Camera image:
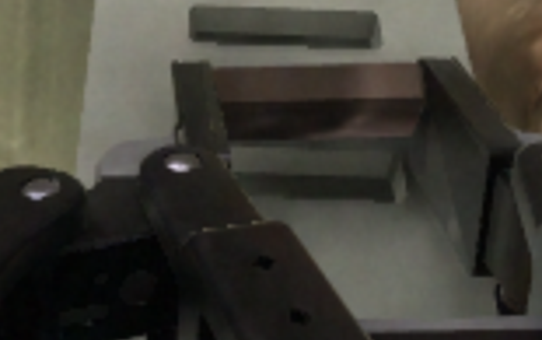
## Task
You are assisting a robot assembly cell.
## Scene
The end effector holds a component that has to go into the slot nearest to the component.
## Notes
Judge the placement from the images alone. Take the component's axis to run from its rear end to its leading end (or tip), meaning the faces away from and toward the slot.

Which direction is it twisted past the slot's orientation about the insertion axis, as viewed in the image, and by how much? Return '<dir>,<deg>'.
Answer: counterclockwise,3.9

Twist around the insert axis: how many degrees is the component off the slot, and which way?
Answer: 3.9°, counterclockwise

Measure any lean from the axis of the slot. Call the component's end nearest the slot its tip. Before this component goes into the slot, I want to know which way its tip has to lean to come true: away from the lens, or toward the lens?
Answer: Toward the lens

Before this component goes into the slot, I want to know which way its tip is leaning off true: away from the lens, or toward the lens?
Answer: Away from the lens

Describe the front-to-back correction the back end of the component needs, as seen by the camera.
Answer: Leaning away from the camera

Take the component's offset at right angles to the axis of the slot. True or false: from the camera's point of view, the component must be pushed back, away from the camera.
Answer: False
